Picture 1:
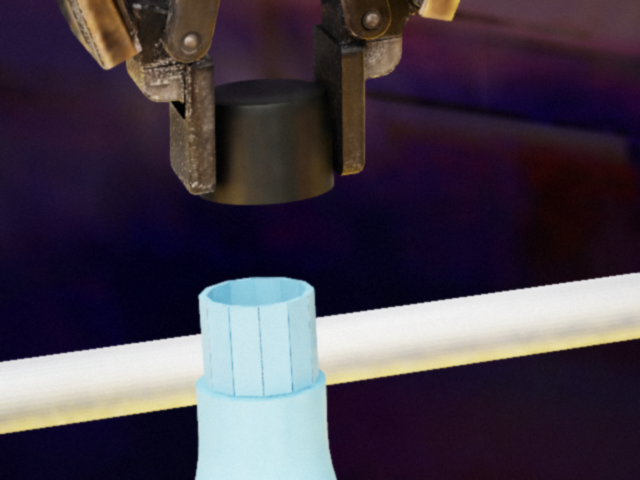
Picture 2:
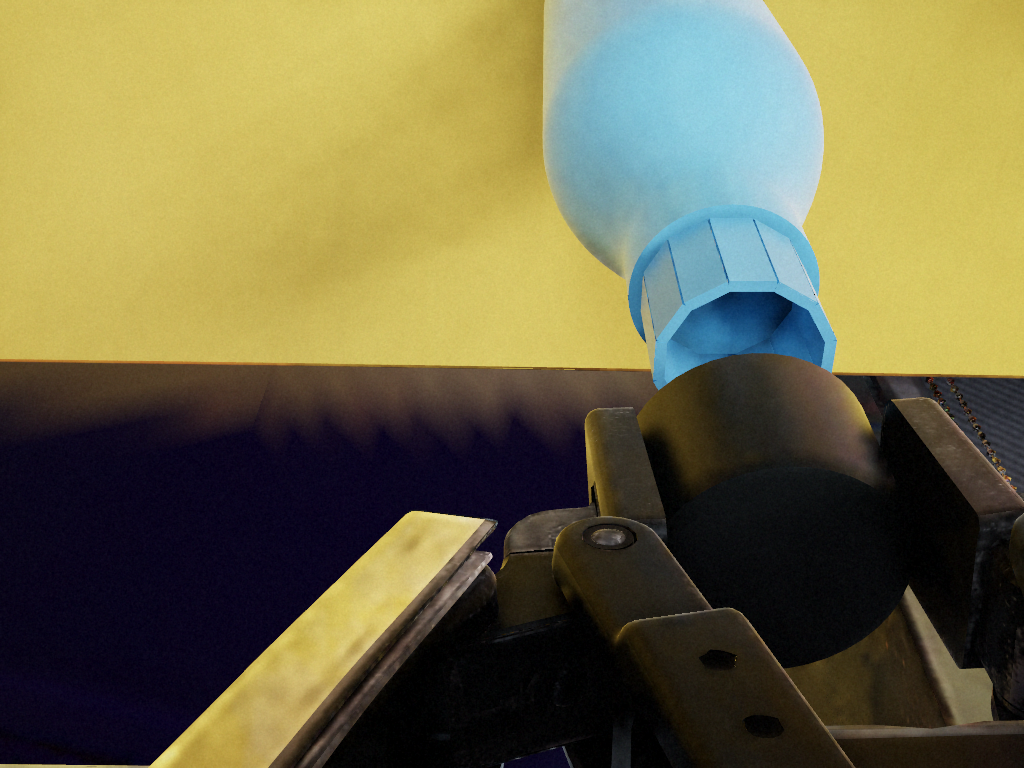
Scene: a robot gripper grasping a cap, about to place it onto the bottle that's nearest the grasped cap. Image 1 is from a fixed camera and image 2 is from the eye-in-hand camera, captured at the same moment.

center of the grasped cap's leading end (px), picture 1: (266, 188)
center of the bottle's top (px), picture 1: (256, 291)
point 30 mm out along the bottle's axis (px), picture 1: (249, 186)
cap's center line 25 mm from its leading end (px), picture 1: (259, 99)
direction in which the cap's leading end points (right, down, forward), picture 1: [0.06, 0.97, 0.25]
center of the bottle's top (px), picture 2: (744, 361)
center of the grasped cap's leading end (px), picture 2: (745, 457)
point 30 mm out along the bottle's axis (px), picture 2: (775, 464)
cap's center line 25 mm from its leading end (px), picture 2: (777, 567)
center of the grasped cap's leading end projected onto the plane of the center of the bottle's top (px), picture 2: (718, 359)
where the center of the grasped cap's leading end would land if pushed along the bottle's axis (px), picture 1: (272, 289)

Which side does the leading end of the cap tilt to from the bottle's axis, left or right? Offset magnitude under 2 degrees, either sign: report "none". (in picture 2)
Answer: none

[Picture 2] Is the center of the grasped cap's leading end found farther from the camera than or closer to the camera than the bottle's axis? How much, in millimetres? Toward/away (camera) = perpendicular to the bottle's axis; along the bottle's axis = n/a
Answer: closer, 1.8 mm

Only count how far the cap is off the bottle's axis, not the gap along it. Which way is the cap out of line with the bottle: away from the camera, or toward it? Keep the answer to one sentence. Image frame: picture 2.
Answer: It is out of line toward the camera.

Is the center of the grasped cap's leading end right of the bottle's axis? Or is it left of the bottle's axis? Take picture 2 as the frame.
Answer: left

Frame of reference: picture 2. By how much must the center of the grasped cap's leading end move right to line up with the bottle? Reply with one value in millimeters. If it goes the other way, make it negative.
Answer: +4.1

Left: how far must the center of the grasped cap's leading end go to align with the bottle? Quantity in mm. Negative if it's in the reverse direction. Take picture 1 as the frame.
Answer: +4.4

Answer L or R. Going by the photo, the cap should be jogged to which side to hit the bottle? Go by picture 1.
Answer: L
